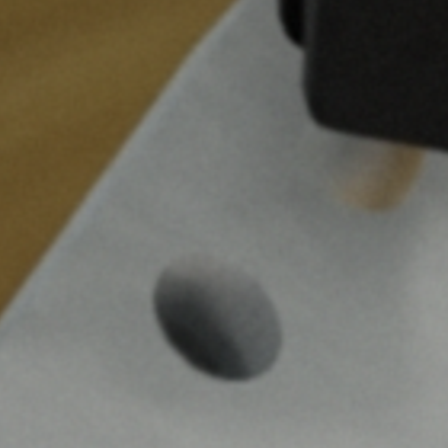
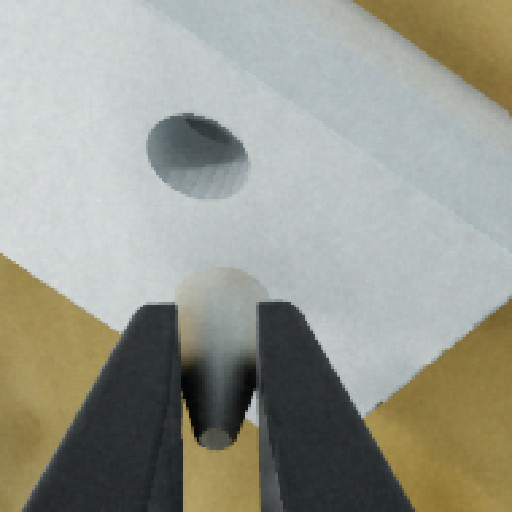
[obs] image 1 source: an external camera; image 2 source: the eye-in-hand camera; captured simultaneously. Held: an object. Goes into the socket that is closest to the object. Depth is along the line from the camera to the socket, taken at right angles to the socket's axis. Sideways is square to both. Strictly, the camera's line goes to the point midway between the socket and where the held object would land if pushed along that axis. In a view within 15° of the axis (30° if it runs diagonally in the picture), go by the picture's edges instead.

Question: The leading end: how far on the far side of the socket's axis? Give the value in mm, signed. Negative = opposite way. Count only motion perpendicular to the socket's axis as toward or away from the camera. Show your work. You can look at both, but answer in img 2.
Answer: Img 2: leading end at [222, 305], socket at [197, 158]
Img 1: leading end at [353, 168], socket at [217, 317]
Let g be the gap along the axis, d the offset away from img 2's camera, and s the offset to the right in img 2
s ≈ 7.3 mm
In img 2 it looks 10.6 mm out along the axis: 0.7 g + 0.72 d - 0.03 s = 10.6
In img 1 it looks -0.4 mm across the axis (right is positive): 0.93 d - 0.36 s = -0.4
Solving: g = 13.0 mm, d = 2.4 mm
Answer: 2.4
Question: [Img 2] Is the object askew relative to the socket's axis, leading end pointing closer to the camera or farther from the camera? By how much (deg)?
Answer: 8 degrees farther
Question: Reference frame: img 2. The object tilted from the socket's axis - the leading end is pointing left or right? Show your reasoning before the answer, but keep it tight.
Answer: Leading end at [222, 305]
10 mm back along its center line: [217, 394]
If it were straight, that would be at [187, 397]
The difference has a component of 26.6 px right
At about 12.39 px/mm, that's 26.6 / 12.39 = 2.1 mm
Its tail end leans asin(2.1 / 10) = 12° that way, so its leading end points left
Answer: Left
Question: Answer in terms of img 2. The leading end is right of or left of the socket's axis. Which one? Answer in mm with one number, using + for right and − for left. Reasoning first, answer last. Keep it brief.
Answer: Leading end at [222, 305], socket at [197, 158]
Gap along the axis ≈ 13.1 mm
Pushed straight in, it lands at [259, 205]
Its miss has a component of 75.6 px right
Scale that way ≈ 10.39 px/mm
Offset = 75.6 / 10.39 = 7.3 mm
Answer: 7.3
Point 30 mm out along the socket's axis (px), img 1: [420, 105]
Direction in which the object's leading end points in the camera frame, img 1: [-0.41, 0.70, 0.59]
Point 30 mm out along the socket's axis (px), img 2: [81, 411]
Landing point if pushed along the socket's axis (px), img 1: [266, 258]
